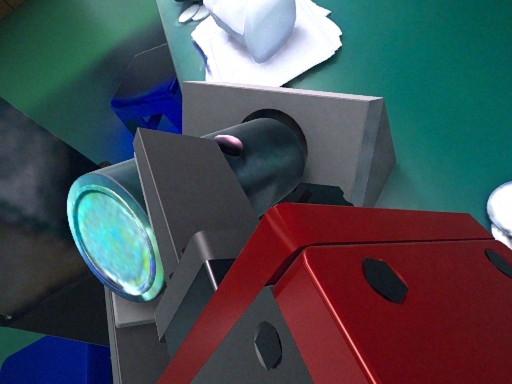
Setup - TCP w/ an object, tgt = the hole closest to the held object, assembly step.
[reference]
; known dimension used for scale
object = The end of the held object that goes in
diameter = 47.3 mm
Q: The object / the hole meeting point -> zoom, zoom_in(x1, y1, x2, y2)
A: zoom_in(100, 50, 390, 340)
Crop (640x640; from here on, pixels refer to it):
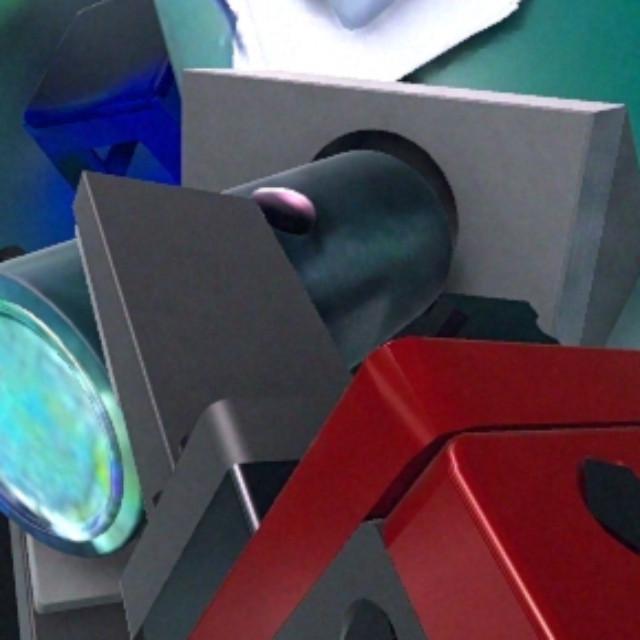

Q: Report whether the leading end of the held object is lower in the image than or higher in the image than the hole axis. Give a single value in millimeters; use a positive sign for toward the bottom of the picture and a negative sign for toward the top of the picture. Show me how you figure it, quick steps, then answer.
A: Leading end at [372, 238], hole at [372, 221]
Gap along the axis ≈ 3.6 mm
Pushed straight in, it lands at [377, 236]
Its miss has a component of 15.6 px toward the bottom of the picture
Scale that way ≈ 3.71 px/mm
Offset = 15.6 / 3.71 = 4.2 mm
=> 4.2

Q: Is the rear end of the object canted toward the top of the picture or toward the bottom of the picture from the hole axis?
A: Down

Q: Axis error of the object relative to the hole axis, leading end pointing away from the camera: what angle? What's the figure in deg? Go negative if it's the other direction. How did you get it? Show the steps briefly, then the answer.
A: Leading end at [372, 238]
50 mm back along its center line: [260, 298]
If it were straight, that would be at [268, 281]
The difference has a component of 14.3 px further from the camera
At about 3.78 px/mm, that's 14.3 / 3.78 = 3.8 mm
Its rear end leans asin(3.8 / 50) = 4° that way, so its leading end points nearer to the camera
=> -4
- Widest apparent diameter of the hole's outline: 181 px
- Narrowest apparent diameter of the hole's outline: 159 px
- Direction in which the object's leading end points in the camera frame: [0.50, -0.33, 0.80]
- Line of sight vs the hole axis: 27 degrees
